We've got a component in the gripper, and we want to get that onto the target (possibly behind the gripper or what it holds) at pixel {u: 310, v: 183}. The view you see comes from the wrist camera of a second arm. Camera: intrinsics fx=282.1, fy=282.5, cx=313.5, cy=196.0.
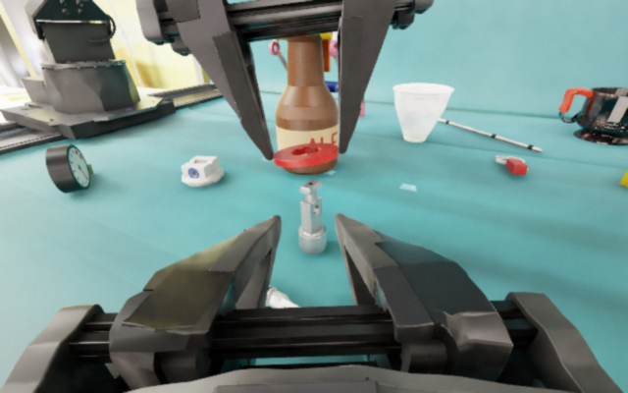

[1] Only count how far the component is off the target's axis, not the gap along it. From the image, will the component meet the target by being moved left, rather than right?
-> No
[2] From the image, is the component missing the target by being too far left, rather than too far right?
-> Yes
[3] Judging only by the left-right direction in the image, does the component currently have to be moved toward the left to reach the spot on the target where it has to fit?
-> No
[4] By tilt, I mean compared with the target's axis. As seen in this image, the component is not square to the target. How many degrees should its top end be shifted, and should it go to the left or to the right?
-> 5 degrees, to the right
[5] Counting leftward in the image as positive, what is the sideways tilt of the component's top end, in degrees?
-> 5°
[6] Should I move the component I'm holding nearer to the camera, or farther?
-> I should move it nearer.
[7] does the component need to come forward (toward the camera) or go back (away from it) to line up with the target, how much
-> forward, 2.2 mm
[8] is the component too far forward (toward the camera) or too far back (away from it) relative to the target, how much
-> too far back, 2.2 mm
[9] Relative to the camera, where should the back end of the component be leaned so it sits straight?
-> Toward the camera
